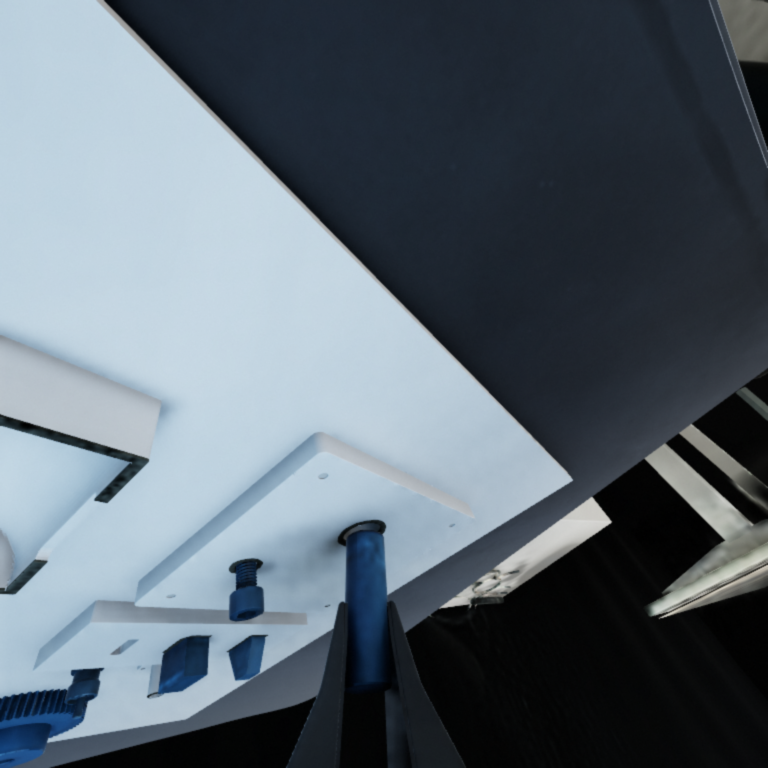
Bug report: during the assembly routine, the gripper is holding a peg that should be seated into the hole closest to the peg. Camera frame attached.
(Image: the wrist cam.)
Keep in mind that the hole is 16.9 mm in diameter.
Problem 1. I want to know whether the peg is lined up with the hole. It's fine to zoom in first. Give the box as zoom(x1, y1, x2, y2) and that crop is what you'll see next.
zoom(240, 470, 470, 700)
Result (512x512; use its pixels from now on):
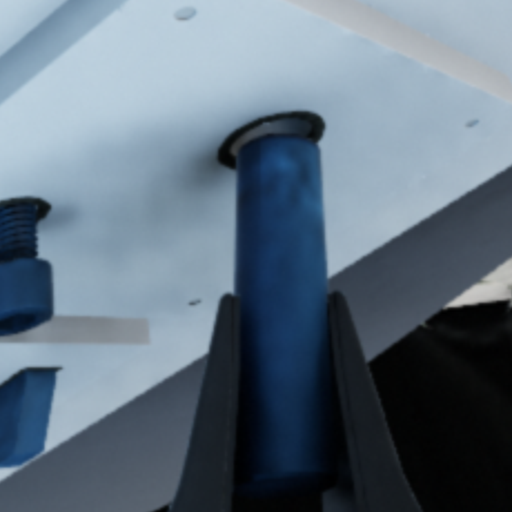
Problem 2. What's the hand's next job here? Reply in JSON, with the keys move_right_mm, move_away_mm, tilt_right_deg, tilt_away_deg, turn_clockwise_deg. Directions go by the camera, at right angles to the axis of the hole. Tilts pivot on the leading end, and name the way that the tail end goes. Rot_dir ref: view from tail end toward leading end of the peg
{"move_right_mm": -0.7, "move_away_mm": 5.4, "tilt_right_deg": 13, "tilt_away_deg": 3, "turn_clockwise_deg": 0}
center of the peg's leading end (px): [279, 151]
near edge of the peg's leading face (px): [274, 131]
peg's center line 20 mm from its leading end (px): [280, 265]
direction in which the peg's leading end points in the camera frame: [-0.05, -0.66, 0.75]
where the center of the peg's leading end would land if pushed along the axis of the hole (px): [272, 128]
